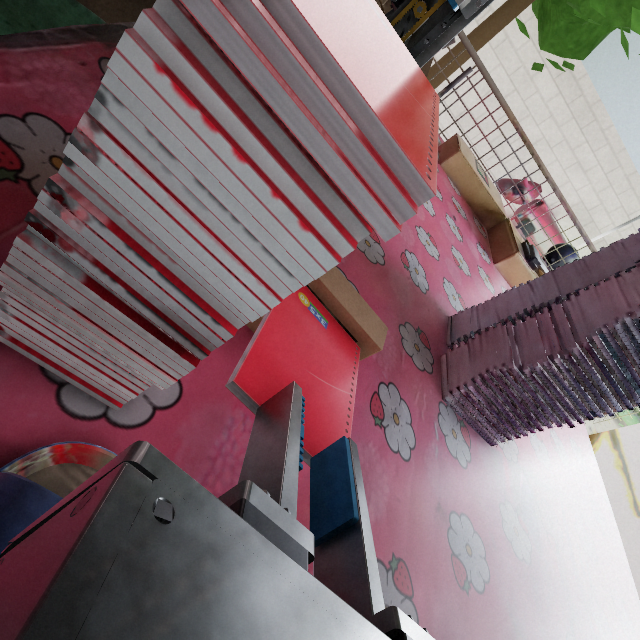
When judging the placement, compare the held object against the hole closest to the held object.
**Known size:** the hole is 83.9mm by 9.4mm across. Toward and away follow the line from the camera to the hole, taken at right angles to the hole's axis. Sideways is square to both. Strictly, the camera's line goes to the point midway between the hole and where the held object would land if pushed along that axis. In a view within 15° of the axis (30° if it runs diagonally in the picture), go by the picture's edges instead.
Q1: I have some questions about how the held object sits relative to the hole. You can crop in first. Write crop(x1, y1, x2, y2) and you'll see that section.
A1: crop(210, 210, 430, 430)
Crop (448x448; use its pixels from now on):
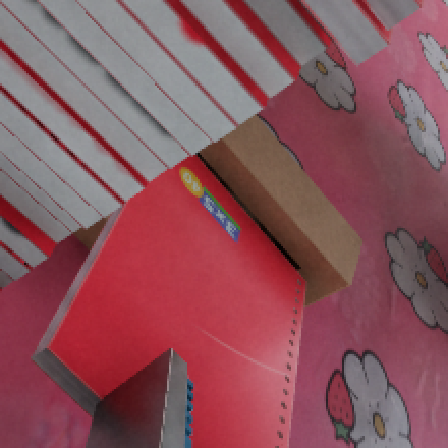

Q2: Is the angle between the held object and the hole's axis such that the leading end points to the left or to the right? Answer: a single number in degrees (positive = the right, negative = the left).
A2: -5

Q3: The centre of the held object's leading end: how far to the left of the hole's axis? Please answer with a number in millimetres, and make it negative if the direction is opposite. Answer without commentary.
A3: -7.0

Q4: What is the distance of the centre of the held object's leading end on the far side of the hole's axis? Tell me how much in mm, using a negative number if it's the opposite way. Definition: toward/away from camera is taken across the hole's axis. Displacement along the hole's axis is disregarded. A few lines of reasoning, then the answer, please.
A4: Leading end at x=234, y=209, hole at x=221, y=193
Gap along the axis ≈ 3.2 mm
Pushed straight in, it lands at x=236, y=205
Its miss has a component of 2.8 px further from the camera
Scale that way ≈ 2.16 px/mm
Offset = 2.8 / 2.16 = 1.3 mm
Answer: 1.3

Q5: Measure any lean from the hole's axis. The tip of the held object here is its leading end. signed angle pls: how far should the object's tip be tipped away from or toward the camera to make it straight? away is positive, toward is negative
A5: -9°
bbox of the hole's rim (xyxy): [136, 101, 301, 277]
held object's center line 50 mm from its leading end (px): x=212, y=284
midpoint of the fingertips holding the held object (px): x=199, y=444
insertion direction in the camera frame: [0.29, -0.56, 0.78]
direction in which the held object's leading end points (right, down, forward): [0.15, -0.48, 0.86]
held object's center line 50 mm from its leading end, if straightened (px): x=191, y=294
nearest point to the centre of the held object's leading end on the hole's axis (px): x=218, y=198
